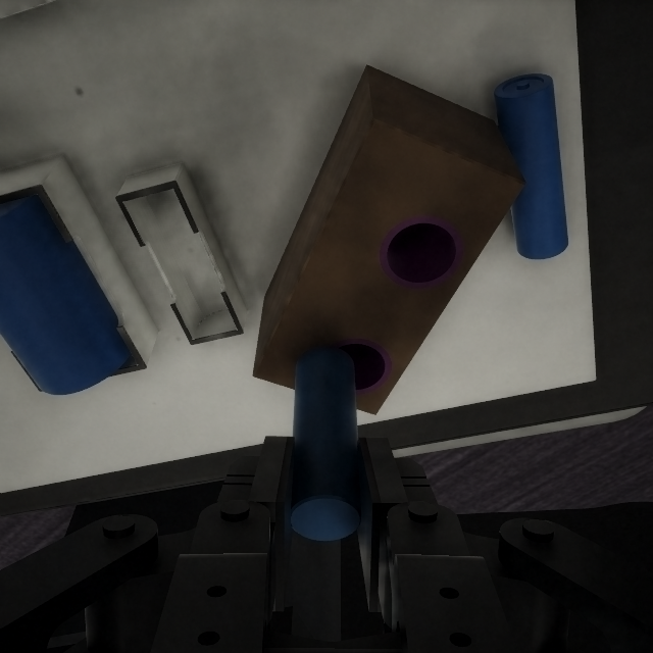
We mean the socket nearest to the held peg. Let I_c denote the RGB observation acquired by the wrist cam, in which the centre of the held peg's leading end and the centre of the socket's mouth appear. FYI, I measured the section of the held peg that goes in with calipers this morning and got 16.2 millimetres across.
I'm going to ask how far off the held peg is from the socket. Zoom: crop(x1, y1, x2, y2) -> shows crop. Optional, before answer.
crop(190, 250, 490, 550)
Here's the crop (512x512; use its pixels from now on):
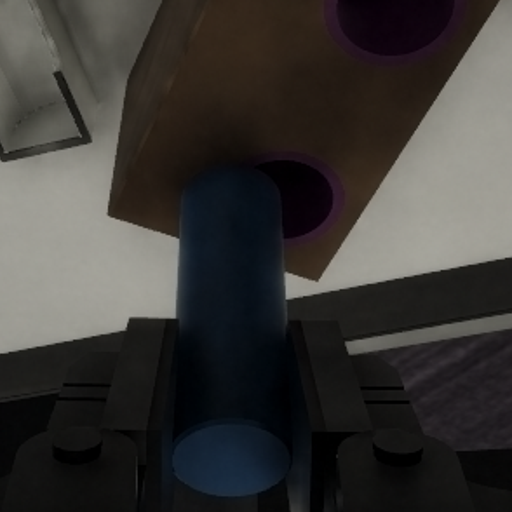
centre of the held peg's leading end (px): (231, 199)
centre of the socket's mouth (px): (281, 200)
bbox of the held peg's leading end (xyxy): [181, 161, 280, 236]
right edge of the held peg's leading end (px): (280, 199)
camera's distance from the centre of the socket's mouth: 18.8 cm
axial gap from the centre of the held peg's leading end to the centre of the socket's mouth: 2.0 mm
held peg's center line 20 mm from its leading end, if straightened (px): (229, 288)
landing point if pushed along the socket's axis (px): (231, 191)

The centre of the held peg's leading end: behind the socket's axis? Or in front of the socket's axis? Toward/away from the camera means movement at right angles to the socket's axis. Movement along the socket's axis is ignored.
in front

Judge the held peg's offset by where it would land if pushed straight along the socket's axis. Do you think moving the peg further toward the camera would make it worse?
Yes
